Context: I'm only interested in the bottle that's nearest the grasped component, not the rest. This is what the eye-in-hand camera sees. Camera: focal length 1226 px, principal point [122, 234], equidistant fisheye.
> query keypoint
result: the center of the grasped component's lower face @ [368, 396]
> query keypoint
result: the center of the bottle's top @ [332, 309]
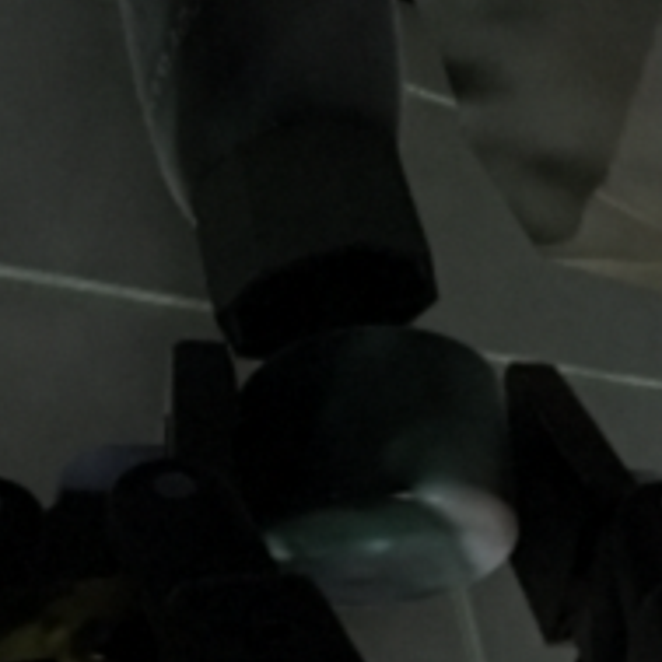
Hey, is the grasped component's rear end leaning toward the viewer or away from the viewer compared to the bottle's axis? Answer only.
Toward
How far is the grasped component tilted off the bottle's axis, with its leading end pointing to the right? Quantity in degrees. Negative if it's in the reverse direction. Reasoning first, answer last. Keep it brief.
Leading end at [368, 396]
20 mm back along its center line: [376, 534]
If it were straight, that would be at [404, 536]
The difference has a component of 26.1 px to the left
At about 8.02 px/mm, that's 26.1 / 8.02 = 3.3 mm
Its rear end leans asin(3.3 / 20) = 9° that way, so its leading end points to the right
Final answer: 9
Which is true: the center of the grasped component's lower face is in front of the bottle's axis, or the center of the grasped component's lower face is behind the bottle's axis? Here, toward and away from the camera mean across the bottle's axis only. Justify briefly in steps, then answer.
Leading end at [368, 396], bottle at [332, 309]
Gap along the axis ≈ 11.2 mm
Pushed straight on, it lands at [349, 324]
Its miss has a component of 18.8 px away from the viewer
Scale that way ≈ 3.48 px/mm
Offset = 18.8 / 3.48 = 5.4 mm
Final answer: Behind
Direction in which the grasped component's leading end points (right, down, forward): [0.05, -0.78, 0.62]
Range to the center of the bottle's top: 16.3 cm
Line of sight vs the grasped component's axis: 59 degrees
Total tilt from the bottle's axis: 12 degrees
